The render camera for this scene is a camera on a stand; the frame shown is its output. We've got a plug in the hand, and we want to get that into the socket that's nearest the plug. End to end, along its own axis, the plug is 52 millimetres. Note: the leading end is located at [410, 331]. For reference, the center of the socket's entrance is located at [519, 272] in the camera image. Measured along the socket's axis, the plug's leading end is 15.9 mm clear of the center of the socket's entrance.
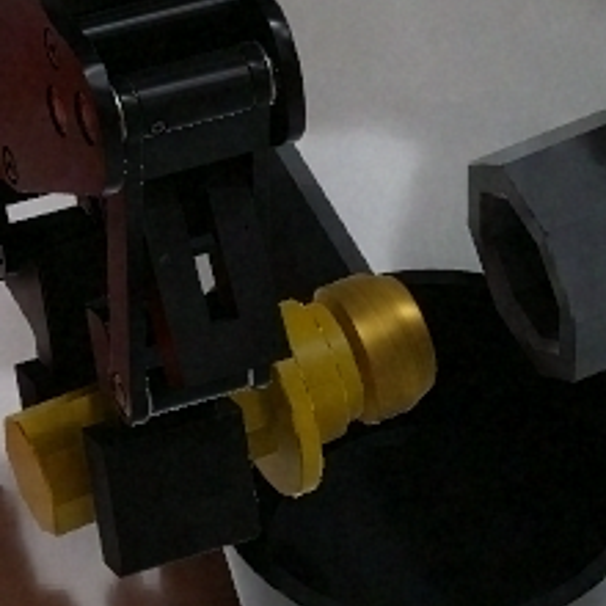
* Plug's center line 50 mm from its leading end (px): [44, 471]
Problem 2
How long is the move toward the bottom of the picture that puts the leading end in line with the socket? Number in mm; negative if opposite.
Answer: -1.7
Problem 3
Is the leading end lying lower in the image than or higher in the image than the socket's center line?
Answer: Lower
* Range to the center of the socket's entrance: 66.7 cm
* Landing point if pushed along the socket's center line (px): [523, 286]
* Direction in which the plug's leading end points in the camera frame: [0.87, -0.35, 0.34]
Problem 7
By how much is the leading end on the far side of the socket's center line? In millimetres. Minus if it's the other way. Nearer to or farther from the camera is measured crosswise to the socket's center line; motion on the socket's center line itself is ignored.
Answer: +0.5
